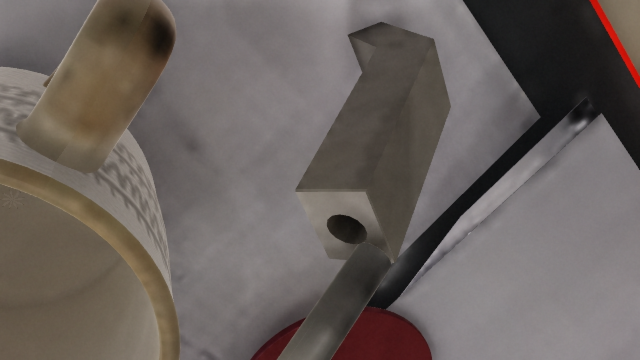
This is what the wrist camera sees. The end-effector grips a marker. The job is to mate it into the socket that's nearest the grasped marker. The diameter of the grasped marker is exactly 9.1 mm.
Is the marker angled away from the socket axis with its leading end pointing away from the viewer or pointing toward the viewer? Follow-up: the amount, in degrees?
Toward, 13 deg
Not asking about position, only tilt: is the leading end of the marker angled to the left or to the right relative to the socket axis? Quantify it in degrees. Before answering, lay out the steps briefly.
Leading end at x=375, y=253
20 mm back along its center line: x=326, y=325
If it were straight, that would be at x=346, y=328
The difference has a component of 18.8 px to the left
At about 4.85 px/mm, that's 18.8 / 4.85 = 3.9 mm
Its rear end leans asin(3.9 / 20) = 11° that way, so its leading end points to the right
Final answer: Right, 11 deg
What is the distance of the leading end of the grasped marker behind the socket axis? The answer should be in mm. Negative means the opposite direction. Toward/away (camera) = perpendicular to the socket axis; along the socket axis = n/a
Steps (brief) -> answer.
Leading end at x=375, y=253, socket at x=346, y=229
Gap along the axis ≈ 2.5 mm
Pushed straight in, it lands at x=379, y=245
Its miss has a component of 1.8 px away from the viewer
Scale that way ≈ 2.6 px/mm
Offset = 1.8 / 2.6 = 0.7 mm
Final answer: 0.7
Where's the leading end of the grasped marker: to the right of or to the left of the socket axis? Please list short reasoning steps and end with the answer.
Leading end at x=375, y=253, socket at x=346, y=229
Gap along the axis ≈ 2.5 mm
Pushed straight in, it lands at x=379, y=245
Its miss has a component of 35.9 px to the right
Scale that way ≈ 4.36 px/mm
Offset = 35.9 / 4.36 = 8.2 mm
Final answer: Right
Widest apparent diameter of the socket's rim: 43 px
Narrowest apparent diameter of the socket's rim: 26 px
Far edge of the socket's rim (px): x=342, y=241
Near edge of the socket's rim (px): x=351, y=217
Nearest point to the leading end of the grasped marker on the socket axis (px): x=343, y=237
